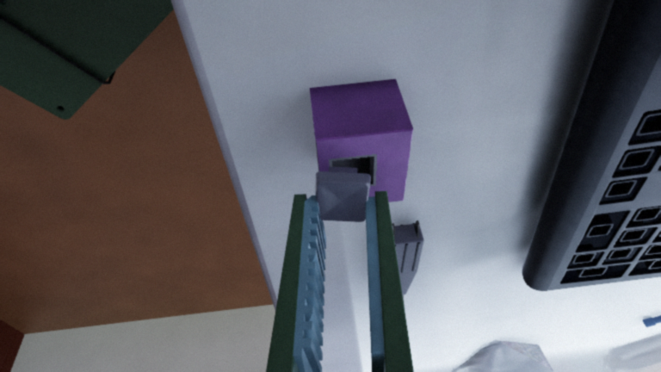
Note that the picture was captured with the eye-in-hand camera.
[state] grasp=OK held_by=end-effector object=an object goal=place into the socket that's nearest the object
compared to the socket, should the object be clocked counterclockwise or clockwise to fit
counterclockwise
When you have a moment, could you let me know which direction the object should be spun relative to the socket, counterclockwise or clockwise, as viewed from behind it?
Counterclockwise
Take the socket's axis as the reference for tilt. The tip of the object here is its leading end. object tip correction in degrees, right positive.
-7
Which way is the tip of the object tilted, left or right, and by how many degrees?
Right, 7 degrees
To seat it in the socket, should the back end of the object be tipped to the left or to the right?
right
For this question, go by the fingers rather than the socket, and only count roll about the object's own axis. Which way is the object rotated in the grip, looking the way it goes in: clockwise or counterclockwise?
clockwise
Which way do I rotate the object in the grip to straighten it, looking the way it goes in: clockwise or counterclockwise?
counterclockwise
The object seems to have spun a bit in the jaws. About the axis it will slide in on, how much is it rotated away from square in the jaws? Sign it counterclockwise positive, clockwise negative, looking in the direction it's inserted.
-7°
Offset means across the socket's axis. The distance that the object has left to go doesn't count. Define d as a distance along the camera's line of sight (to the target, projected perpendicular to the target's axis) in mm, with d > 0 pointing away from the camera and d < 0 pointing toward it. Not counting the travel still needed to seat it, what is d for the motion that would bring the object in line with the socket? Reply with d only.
4.7
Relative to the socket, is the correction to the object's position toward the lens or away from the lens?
Away from the lens
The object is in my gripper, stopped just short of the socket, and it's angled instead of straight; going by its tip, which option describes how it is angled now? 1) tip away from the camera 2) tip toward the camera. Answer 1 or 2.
1
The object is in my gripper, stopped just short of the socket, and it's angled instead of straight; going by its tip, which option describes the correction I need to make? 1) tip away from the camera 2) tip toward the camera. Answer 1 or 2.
2
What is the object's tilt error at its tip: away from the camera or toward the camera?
The tip is off by 9° away from the camera.
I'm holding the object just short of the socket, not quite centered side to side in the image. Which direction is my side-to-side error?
Leftward.
